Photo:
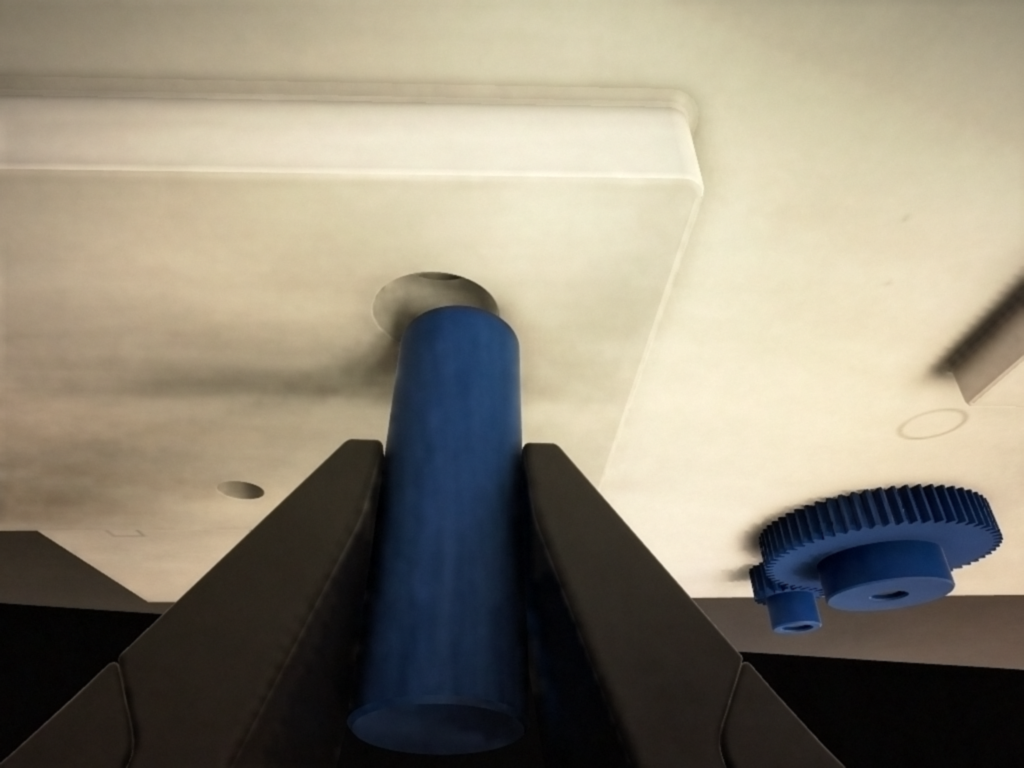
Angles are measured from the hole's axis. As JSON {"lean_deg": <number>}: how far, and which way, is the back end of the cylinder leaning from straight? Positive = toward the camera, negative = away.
{"lean_deg": 10}

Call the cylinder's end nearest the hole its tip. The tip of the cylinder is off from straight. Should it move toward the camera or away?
toward

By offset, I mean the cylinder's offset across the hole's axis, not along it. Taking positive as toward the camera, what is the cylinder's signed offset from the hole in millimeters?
-3.6 mm

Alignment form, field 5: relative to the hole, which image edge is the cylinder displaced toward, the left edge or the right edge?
Right edge

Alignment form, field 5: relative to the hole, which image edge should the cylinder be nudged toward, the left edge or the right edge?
Left edge
